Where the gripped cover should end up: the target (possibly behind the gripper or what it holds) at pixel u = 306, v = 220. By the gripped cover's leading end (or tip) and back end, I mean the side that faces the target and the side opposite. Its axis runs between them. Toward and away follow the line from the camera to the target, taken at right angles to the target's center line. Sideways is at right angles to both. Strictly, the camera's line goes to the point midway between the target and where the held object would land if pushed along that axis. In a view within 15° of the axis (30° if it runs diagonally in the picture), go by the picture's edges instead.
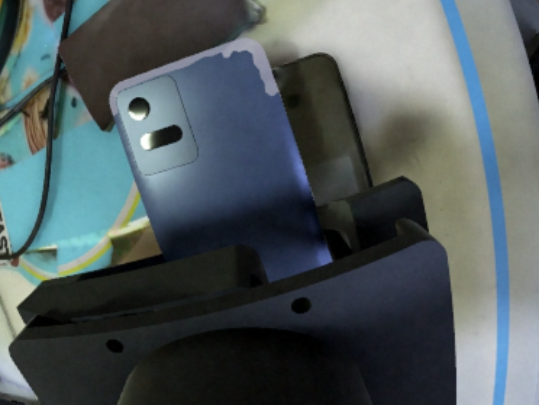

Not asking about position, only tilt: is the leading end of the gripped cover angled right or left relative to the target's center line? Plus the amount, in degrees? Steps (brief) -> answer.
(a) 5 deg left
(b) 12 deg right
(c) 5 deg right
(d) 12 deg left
Leading end at (239, 236)
10 mm back along its center line: (238, 244)
If it were straight, that would be at (233, 243)
The difference has a component of 4.8 px right
At about 2.38 px/mm, that's 4.8 / 2.38 = 2.0 mm
Its back end leans asin(2.0 / 10) = 12° that way, so its leading end points left
=> d
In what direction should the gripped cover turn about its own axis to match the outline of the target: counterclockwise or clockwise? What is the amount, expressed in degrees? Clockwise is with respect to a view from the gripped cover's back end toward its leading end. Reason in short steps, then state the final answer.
Across its leading end, its midline runs from (163, 256) to (317, 211)
Matched to the target, that would run from (163, 254) to (318, 213)
So it's rolled about 2° counterclockwise
=> 2 deg clockwise
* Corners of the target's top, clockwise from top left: (194, 92), (333, 45), (406, 334), (272, 361)
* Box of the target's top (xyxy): [194, 45, 406, 361]
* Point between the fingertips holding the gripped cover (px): (244, 244)
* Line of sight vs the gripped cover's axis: 20 deg
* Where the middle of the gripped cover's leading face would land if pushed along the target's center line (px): (256, 215)
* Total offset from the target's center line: 26.9 mm
